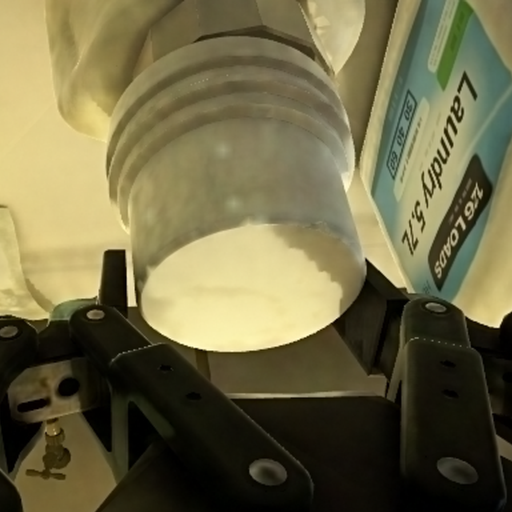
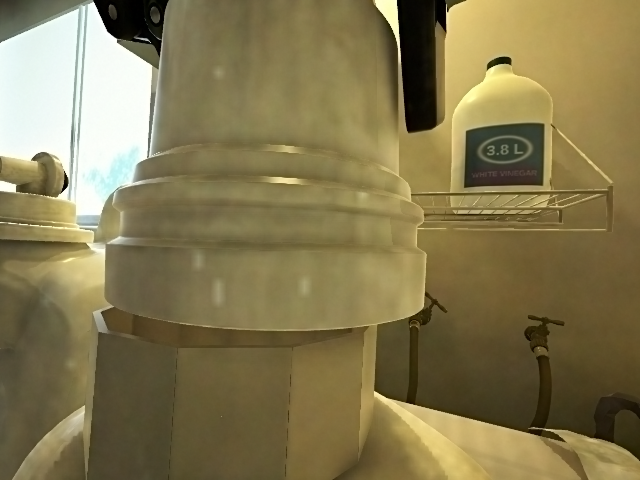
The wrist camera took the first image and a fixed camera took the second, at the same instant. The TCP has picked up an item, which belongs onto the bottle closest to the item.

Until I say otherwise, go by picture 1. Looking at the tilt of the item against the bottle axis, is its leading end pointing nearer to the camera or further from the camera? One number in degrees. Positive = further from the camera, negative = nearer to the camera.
0
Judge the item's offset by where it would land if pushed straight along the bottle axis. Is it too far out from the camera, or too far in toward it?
Too far out from the camera, 3.1 mm.
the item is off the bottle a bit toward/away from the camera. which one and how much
away, 3.1 mm
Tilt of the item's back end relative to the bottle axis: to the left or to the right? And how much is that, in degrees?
Left, 1°
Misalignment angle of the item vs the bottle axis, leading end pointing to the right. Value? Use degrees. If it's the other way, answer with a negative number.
1
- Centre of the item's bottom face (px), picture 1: (221, 142)
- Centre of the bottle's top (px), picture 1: (234, 124)
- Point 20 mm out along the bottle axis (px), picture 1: (243, 165)
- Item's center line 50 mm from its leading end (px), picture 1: (241, 259)
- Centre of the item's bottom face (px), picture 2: (273, 294)
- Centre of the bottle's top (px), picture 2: (249, 306)
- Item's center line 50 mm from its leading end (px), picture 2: (284, 107)
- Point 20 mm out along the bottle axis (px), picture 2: (253, 228)
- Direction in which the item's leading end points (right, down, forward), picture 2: [-0.05, 1.00, -0.03]
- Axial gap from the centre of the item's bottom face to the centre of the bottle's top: 3.1 mm
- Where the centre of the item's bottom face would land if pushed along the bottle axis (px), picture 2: (273, 305)
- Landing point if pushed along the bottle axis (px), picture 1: (220, 136)
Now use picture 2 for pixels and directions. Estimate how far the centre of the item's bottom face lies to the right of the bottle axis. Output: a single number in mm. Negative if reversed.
6.1
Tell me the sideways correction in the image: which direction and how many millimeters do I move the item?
Left, 6.1 mm
